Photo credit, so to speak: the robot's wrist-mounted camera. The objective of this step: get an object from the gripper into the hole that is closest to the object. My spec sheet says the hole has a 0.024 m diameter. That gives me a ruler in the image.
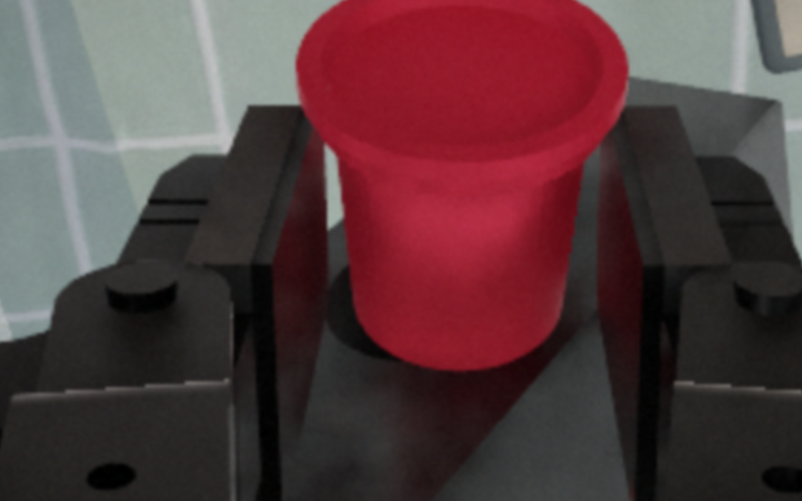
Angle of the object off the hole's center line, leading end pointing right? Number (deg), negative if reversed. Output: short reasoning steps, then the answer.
Leading end at [457, 309]
30 mm back along its center line: [462, 62]
If it were straight, that would be at [406, 43]
The difference has a component of 49.9 px right
At about 11.02 px/mm, that's 49.9 / 11.02 = 4.5 mm
Its back end leans asin(4.5 / 30) = 9° that way, so its leading end points left
Answer: -9
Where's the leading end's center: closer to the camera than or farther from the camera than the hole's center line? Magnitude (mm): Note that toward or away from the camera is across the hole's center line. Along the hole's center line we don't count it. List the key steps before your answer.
Leading end at [457, 309], hole at [437, 289]
Gap along the axis ≈ 2.0 mm
Pushed straight in, it lands at [460, 325]
Its miss has a component of 40.6 px closer to the camera
Scale that way ≈ 5.67 px/mm
Offset = 40.6 / 5.67 = 7.2 mm
Answer: 7.2 mm closer
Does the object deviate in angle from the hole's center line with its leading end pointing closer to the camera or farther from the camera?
Farther
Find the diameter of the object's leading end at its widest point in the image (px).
197
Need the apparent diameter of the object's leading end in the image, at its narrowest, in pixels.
137
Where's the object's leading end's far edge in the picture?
[446, 244]
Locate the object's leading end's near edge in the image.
[469, 381]
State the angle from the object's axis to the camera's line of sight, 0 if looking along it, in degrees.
47
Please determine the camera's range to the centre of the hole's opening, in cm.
17.4 cm
